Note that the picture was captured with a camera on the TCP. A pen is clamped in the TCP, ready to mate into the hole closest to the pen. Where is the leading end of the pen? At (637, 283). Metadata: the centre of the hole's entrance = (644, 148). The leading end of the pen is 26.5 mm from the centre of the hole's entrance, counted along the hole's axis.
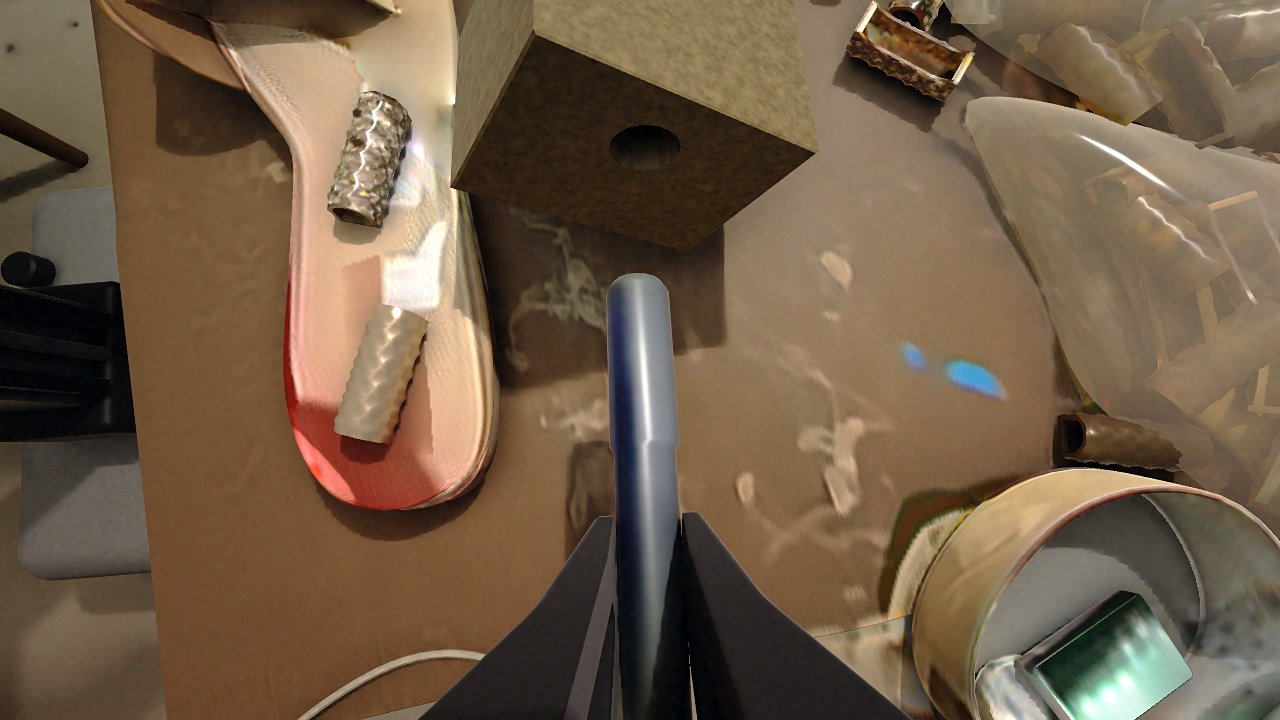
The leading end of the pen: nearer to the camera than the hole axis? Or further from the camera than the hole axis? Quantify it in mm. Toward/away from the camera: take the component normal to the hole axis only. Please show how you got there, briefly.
Leading end at (637, 283), hole at (644, 148)
Gap along the axis ≈ 26.5 mm
Pushed straight in, it lands at (631, 176)
Its miss has a component of 26.2 px further from the camera
Scale that way ≈ 2.91 px/mm
Offset = 26.2 / 2.91 = 9.0 mm
So: Further, 9.0 mm
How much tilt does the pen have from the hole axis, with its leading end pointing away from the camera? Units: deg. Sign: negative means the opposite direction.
+1
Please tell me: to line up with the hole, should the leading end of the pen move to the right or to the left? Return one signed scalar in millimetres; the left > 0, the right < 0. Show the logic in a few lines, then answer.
Leading end at (637, 283), hole at (644, 148)
Gap along the axis ≈ 26.5 mm
Pushed straight in, it lands at (631, 176)
Its miss has a component of 14.9 px to the left
Scale that way ≈ 4.64 px/mm
Offset = 14.9 / 4.64 = 3.2 mm
So: -3.2
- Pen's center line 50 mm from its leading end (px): (648, 531)
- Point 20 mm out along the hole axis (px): (650, 233)
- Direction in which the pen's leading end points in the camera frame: [-0.04, -0.94, 0.34]
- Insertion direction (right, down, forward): [-0.05, -0.94, 0.33]
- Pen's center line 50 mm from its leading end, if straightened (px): (650, 531)
